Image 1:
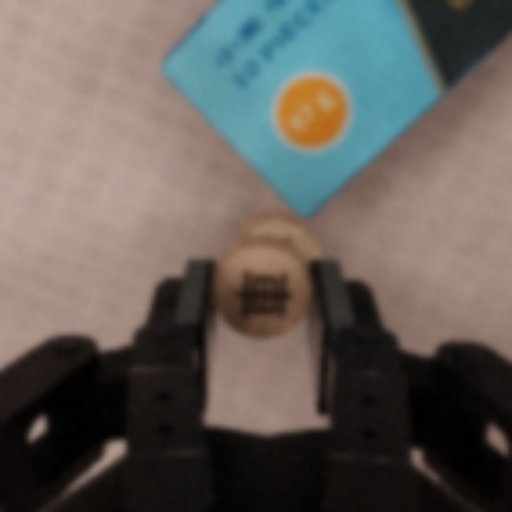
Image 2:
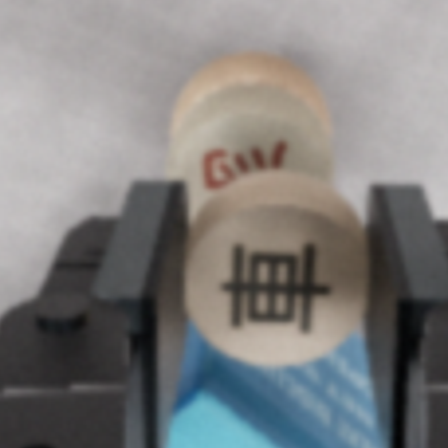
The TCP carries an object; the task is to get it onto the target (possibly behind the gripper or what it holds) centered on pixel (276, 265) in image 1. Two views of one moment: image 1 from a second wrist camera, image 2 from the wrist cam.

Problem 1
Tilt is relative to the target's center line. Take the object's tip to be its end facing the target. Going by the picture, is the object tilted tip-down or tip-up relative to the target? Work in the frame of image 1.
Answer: tip-up
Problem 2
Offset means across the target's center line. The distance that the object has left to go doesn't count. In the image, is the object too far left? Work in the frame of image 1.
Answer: Yes
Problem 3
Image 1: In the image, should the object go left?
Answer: No
